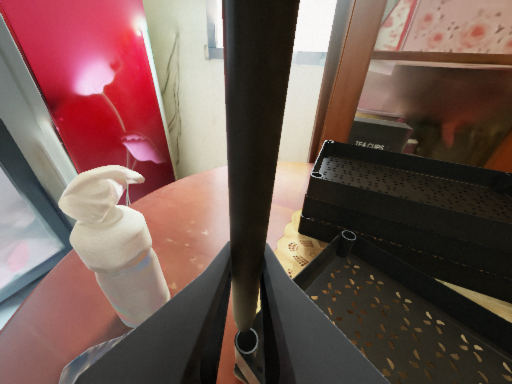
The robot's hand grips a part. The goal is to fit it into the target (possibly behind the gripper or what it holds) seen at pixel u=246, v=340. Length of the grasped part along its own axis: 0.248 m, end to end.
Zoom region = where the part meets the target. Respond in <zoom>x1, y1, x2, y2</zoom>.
<zoom>200, 270, 300, 370</zoom>
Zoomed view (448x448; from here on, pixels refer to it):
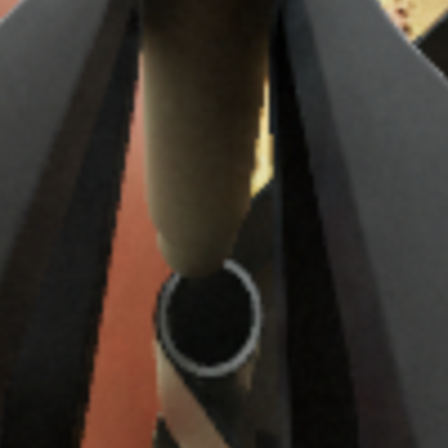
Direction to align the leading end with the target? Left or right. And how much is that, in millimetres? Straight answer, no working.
Right, 3 mm
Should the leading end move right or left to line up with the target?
Right
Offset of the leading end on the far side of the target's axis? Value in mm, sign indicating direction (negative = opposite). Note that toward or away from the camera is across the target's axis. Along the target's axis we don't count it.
9
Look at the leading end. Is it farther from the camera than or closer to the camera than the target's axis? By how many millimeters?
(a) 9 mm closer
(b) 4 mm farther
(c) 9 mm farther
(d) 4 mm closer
c
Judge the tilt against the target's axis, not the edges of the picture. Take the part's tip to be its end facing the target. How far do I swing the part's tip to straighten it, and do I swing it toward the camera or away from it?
5°, toward the camera
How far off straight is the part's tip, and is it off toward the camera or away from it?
5°, away from the camera
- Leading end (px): (196, 233)
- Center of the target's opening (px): (210, 313)
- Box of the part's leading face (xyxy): [157, 190, 235, 279]
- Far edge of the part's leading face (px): (199, 190)
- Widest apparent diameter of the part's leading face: 89 px
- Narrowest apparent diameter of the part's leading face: 78 px
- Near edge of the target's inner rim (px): (206, 364)
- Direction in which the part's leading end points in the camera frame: [-0.06, 0.78, 0.62]
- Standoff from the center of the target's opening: 6 mm
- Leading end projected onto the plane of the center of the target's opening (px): (195, 250)
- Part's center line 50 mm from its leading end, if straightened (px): (206, 62)
